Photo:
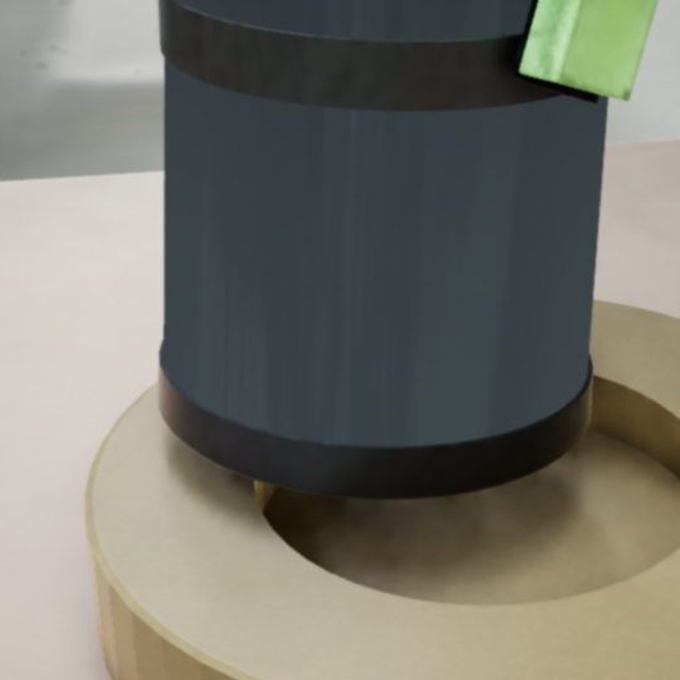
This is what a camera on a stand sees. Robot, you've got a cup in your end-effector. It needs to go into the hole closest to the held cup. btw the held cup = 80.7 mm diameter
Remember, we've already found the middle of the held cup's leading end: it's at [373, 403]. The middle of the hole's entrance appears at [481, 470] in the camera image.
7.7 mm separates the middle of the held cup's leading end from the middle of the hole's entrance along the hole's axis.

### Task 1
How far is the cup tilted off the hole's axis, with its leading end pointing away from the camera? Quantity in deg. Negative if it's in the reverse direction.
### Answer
-6

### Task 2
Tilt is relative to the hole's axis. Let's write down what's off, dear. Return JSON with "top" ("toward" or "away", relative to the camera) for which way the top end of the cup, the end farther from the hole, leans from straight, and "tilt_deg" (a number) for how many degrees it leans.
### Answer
{"top": "away", "tilt_deg": 6}

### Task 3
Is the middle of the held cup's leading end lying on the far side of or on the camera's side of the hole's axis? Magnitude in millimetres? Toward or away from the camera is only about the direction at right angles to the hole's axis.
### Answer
Far side, 11.6 mm

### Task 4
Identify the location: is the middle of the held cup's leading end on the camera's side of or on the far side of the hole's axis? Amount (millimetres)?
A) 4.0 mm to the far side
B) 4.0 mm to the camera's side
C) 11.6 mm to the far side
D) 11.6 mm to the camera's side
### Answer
C

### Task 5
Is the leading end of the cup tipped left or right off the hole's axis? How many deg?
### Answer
Left, 3 degrees

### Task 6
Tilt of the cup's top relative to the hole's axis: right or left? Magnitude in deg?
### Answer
Right, 3 degrees

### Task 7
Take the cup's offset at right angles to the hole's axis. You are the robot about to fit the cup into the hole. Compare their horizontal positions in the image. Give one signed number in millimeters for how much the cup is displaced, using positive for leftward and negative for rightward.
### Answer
+19.8 mm
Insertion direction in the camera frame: [0.05, 0.86, 0.51]
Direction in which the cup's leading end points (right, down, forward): [-0.01, 0.91, 0.42]
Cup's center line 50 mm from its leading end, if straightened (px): [366, 157]
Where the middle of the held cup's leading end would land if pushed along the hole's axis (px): [374, 438]
